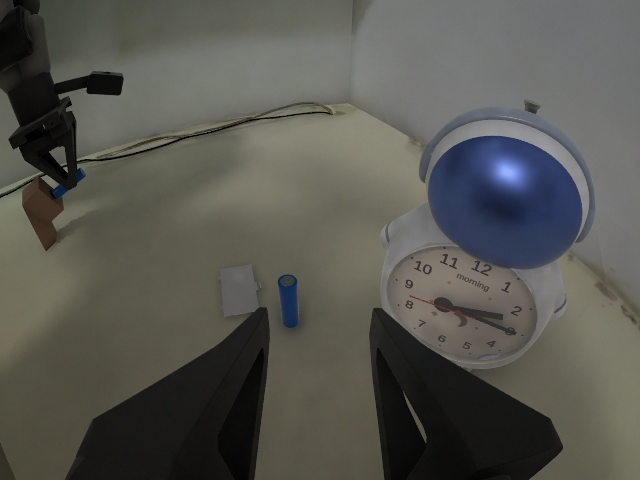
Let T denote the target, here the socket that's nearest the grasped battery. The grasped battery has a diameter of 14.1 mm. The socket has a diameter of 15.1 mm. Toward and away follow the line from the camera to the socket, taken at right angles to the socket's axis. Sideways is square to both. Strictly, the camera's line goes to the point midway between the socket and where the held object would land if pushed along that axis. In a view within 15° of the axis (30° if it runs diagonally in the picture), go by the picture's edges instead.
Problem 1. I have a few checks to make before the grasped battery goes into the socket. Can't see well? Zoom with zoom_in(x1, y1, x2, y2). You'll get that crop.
zoom_in(10, 140, 110, 240)
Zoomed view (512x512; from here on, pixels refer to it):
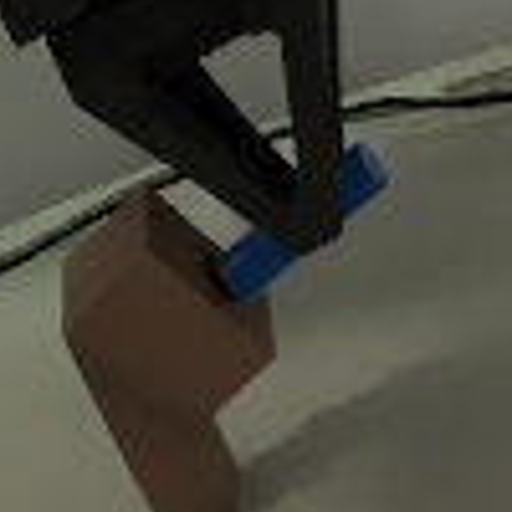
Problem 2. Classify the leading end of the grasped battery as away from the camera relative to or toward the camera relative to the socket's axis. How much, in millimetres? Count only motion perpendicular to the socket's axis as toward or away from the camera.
Can't tell exactly from this view: probably between 7.0 mm toward and 7.0 mm away. A closer look or another angle would help.
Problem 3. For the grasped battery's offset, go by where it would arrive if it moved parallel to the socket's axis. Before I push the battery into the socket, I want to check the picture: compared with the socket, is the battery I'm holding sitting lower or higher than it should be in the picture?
lower
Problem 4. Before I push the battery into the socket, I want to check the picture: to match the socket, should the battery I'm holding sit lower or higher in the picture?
higher
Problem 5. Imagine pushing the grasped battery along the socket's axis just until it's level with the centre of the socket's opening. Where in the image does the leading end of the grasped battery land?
(223,289)
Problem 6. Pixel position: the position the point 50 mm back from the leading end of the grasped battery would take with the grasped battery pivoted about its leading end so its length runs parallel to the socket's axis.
(371,156)
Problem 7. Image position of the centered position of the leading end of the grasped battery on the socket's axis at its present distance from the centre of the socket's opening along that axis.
(230,269)
